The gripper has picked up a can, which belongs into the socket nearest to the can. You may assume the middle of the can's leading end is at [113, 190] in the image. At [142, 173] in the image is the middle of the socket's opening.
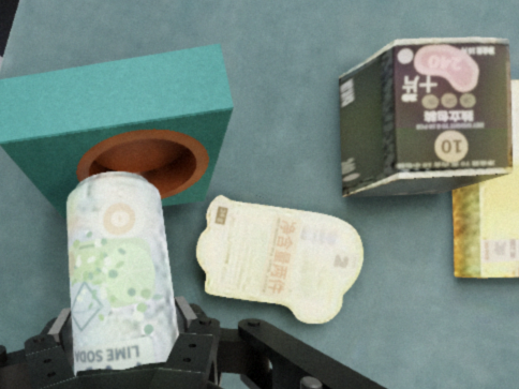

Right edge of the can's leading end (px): [150, 186]
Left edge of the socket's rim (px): [89, 178]
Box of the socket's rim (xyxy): [88, 138, 196, 198]
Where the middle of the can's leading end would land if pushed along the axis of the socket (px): [112, 184]

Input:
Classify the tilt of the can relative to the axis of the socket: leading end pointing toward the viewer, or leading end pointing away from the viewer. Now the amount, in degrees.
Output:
Toward, 1°

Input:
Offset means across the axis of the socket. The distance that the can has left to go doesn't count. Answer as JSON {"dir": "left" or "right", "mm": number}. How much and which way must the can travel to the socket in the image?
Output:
{"dir": "right", "mm": 18.0}

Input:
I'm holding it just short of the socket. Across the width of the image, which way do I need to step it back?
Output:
To the right.

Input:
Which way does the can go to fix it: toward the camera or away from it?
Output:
Toward the camera, 9.1 mm.
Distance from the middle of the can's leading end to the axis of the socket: 20.2 mm
